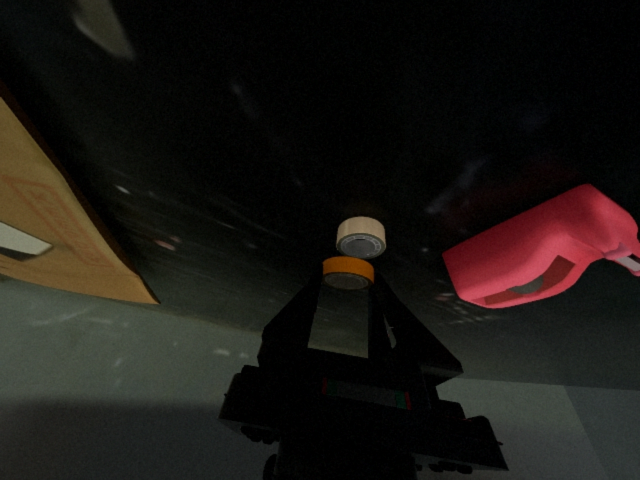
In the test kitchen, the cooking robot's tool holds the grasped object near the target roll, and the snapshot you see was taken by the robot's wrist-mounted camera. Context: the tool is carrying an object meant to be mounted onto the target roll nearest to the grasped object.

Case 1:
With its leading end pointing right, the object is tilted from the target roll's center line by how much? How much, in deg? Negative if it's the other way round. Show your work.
Leading end at (347, 267)
10 mm back along its center line: (346, 279)
If it were straight, that would be at (346, 278)
The difference has a component of 0.3 px left
At about 1.25 px/mm, that's 0.3 / 1.25 = 0.2 mm
Its back end leans asin(0.2 / 10) = 1° that way, so its leading end points right
Answer: 1

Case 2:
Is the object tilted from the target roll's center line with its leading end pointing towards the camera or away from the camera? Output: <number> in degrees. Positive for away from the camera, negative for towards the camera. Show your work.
Leading end at (347, 267)
10 mm back along its center line: (346, 279)
If it were straight, that would be at (346, 278)
The difference has a component of 0.4 px away from the camera
At about 0.53 px/mm, that's 0.4 / 0.53 = 0.8 mm
Its back end leans asin(0.8 / 10) = 5° that way, so its leading end points towards the camera
Answer: -5
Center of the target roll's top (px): (360, 247)
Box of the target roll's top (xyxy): [336, 232, 385, 259]
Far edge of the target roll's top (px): (359, 259)
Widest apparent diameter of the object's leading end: 52 px
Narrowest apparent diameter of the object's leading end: 21 px
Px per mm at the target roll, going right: 1.2
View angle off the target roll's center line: 56°
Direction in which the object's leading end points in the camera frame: [0.14, -0.85, 0.51]
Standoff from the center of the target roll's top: 19.6 mm
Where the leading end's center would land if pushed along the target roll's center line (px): (348, 248)
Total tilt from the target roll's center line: 5°
